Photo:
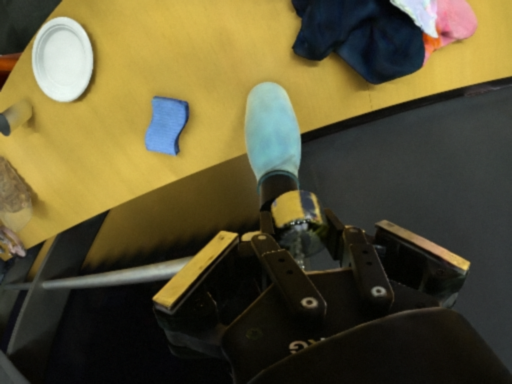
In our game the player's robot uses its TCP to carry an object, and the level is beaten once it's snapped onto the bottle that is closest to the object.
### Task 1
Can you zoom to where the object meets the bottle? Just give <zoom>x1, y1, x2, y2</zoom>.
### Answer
<zoom>210, 130, 350, 270</zoom>
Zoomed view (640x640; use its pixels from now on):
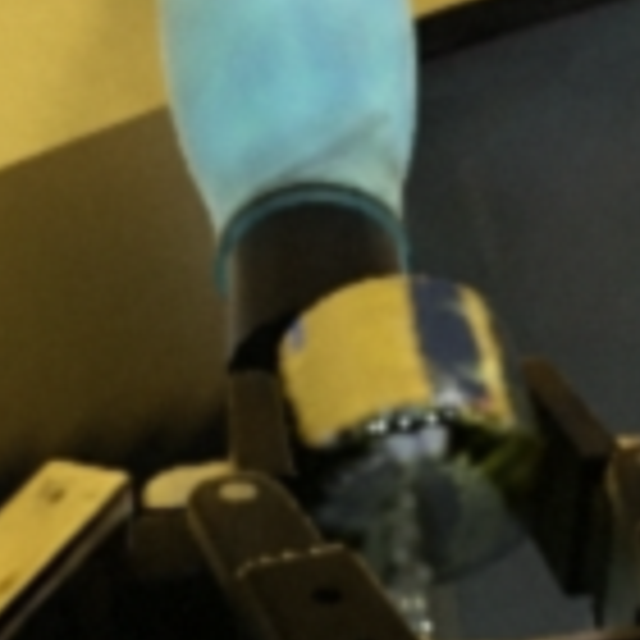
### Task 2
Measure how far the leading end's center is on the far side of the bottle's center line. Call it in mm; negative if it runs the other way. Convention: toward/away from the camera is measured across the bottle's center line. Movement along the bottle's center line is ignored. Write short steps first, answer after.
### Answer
Leading end at [393, 372], bottle at [324, 377]
Gap along the axis ≈ 10.0 mm
Pushed straight on, it lands at [386, 328]
Its miss has a component of 40.0 px towards the camera
Scale that way ≈ 4.14 px/mm
Offset = 40.0 / 4.14 = 9.7 mm
So: -9.7
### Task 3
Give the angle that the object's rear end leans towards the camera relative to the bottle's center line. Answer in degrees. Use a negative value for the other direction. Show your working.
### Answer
If it were straight, the object would be seen about 47° from end-on
It's seen about 43° from end-on
Its rear end leans 47 - 43 = 4° towards the camera, so its leading end points away from the camera
So: +4
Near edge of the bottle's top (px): [312, 306]
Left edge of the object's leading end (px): [273, 390]
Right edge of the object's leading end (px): [513, 353]
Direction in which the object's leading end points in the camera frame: [0.00, -0.60, 0.80]
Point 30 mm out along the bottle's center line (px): [337, 518]
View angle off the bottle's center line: 47 degrees
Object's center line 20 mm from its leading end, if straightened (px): [409, 470]
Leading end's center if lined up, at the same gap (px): [328, 421]
